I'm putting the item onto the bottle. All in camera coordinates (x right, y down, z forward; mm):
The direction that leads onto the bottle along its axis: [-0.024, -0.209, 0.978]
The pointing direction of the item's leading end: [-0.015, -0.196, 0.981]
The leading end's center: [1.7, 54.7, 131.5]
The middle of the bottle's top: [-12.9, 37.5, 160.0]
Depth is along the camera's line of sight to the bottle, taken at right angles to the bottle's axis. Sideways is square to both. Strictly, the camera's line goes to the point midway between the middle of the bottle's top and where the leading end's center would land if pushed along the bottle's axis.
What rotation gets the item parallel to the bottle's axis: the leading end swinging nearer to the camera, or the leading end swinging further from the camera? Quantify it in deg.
Nearer, 0.8°
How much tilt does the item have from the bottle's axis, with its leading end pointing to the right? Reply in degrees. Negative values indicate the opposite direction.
0.5
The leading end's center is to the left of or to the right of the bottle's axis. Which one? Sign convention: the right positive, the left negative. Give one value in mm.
14.2
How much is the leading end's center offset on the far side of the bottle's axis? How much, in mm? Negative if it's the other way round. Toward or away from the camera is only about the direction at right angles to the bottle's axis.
10.4
